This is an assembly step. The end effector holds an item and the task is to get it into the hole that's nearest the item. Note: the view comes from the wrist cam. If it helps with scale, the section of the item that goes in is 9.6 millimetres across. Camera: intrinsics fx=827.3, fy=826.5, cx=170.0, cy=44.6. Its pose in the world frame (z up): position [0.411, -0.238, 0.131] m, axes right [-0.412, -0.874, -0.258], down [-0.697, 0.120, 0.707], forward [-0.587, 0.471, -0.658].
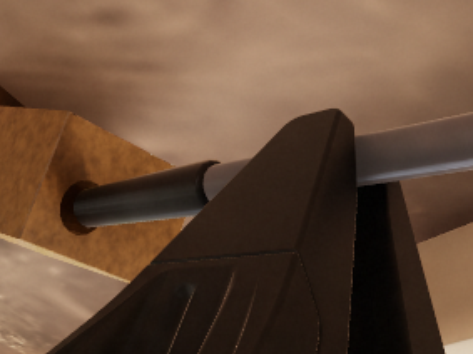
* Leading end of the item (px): (85, 208)
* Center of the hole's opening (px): (83, 207)
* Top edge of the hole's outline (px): (90, 180)
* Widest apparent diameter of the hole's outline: 56 px
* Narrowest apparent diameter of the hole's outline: 45 px
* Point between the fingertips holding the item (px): (350, 140)
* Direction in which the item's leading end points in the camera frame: [-0.63, 0.24, 0.74]
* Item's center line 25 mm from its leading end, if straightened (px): (156, 225)
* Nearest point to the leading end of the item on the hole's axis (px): (87, 208)
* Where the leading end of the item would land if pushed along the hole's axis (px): (81, 207)
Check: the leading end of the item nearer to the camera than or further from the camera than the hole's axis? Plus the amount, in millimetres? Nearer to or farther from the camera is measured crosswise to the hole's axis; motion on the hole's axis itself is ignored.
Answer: 0.4 mm nearer
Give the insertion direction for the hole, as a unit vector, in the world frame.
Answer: [-0.21, 0.92, -0.33]
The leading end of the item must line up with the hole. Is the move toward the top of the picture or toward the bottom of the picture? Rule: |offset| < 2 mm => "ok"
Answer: ok
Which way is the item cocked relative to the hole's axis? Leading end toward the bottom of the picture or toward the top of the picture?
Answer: Down
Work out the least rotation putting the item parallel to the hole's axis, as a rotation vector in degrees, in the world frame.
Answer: [-9, -5, -7]
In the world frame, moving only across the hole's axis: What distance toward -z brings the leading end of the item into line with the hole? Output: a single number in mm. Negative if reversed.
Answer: 0.3
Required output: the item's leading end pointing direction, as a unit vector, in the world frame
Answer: [-0.34, 0.93, -0.15]
